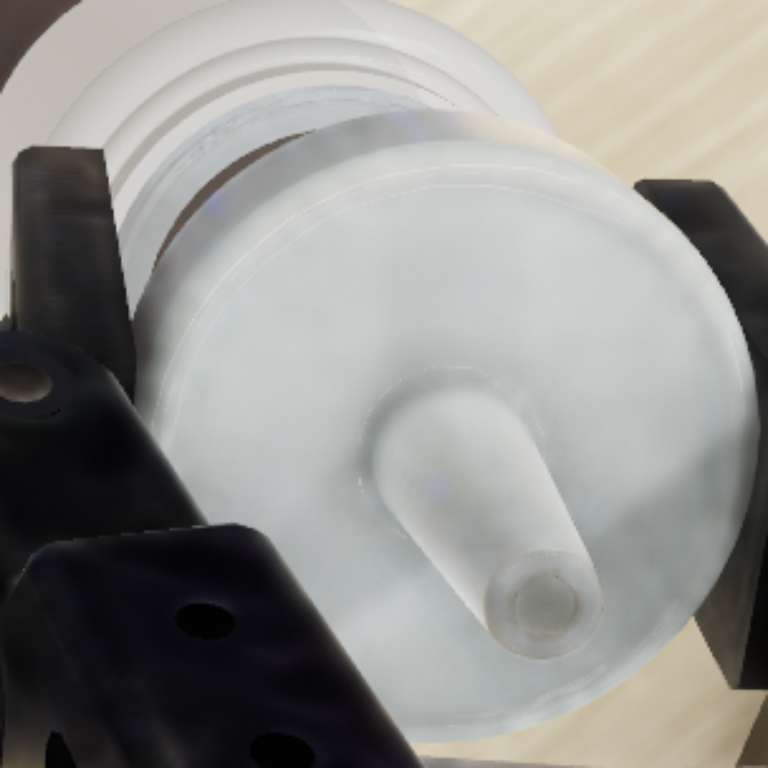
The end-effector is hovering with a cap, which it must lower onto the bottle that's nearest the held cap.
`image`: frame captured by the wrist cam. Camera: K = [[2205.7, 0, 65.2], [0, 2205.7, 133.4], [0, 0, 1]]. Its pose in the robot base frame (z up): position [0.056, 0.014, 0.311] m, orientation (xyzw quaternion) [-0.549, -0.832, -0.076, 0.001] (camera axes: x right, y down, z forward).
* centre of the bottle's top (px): [342, 326]
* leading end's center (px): [415, 401]
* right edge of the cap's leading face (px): [711, 398]
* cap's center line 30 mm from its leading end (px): [529, 577]
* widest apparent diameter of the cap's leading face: 600 px
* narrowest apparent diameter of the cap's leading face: 561 px
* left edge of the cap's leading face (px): [116, 404]
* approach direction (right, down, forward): [-0.09, -0.12, 0.99]
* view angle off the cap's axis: 22°
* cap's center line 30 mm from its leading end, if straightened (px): [552, 538]
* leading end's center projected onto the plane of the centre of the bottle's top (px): [357, 342]
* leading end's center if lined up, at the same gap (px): [399, 384]
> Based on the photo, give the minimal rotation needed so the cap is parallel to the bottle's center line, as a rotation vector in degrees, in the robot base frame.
[0, -5, 0]
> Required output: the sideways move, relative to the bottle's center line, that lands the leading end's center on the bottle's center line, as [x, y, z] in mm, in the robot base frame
[-0.6, -1.5, 0.0]
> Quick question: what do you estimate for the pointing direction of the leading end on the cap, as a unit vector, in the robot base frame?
[-0.08, 0.01, -1.00]
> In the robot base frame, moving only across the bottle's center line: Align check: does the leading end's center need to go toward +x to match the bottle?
no
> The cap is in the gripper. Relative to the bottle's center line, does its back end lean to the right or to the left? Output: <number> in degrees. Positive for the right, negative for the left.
-2
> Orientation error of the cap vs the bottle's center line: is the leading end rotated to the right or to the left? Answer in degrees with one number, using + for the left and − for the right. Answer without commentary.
-2
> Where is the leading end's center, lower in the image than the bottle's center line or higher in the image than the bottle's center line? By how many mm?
lower, 1.2 mm
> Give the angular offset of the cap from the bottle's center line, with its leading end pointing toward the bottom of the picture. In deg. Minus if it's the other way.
-4
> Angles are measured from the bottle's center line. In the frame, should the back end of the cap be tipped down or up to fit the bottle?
up
